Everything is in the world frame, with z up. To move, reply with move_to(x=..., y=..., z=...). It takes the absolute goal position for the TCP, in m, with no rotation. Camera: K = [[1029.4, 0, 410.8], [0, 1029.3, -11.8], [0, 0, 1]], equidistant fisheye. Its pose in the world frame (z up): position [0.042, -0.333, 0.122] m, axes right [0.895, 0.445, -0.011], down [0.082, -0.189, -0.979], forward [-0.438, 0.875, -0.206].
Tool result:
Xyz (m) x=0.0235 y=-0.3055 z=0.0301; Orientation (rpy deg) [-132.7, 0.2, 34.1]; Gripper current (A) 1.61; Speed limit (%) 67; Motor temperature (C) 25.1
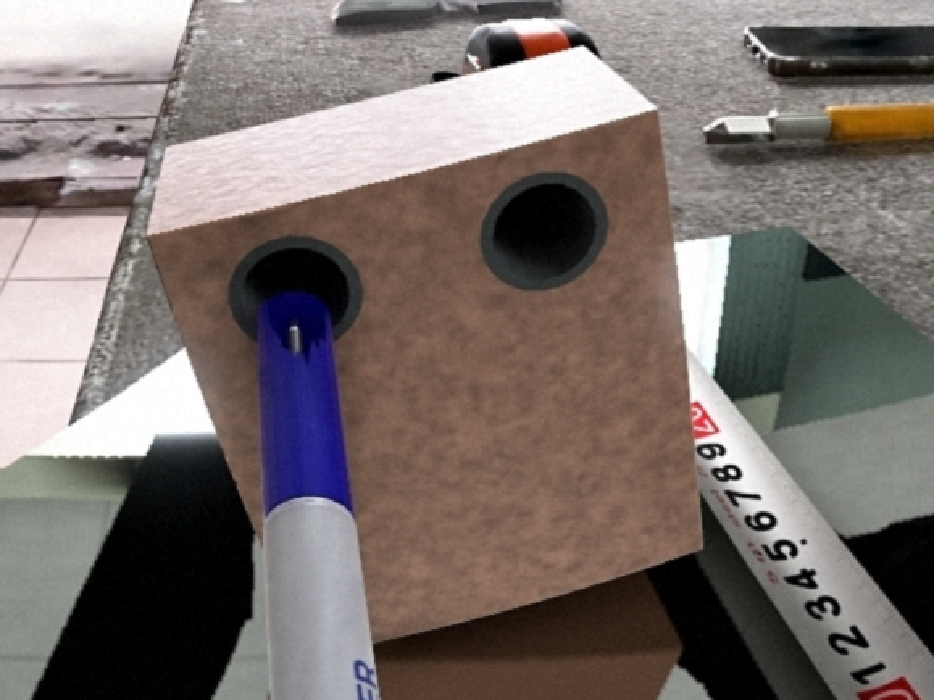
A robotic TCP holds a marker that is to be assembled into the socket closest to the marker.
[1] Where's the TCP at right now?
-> x=0.0235 y=-0.3055 z=0.0301
